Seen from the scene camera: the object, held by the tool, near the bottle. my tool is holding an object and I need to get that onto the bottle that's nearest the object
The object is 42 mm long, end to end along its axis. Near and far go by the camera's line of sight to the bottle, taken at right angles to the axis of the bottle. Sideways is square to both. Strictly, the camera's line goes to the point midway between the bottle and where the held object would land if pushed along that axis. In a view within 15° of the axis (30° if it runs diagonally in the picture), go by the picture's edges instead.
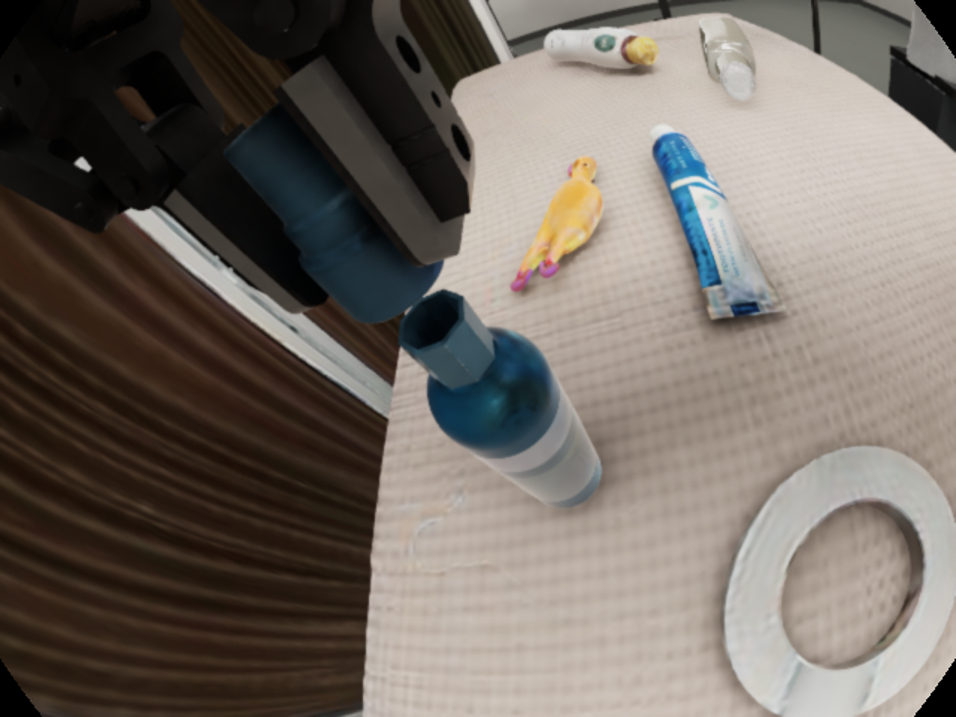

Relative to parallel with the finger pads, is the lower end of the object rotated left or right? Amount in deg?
Right, 0.4 deg
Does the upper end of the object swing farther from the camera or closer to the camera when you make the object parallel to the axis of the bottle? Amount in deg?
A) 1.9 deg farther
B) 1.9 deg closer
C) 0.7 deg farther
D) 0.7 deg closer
B
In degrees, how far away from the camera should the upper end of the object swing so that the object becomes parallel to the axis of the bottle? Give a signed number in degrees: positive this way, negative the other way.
-1.9
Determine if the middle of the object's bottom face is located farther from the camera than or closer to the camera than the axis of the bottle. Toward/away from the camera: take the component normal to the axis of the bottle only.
Closer
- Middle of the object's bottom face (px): (395, 278)
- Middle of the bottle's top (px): (429, 320)
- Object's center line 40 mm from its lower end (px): (264, 125)
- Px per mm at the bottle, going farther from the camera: 2.7
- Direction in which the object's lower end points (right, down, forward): [0.43, 0.53, 0.73]
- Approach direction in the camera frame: [0.42, 0.51, 0.75]
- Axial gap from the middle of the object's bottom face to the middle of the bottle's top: 15.9 mm
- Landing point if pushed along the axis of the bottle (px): (433, 322)
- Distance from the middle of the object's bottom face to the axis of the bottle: 1.5 mm
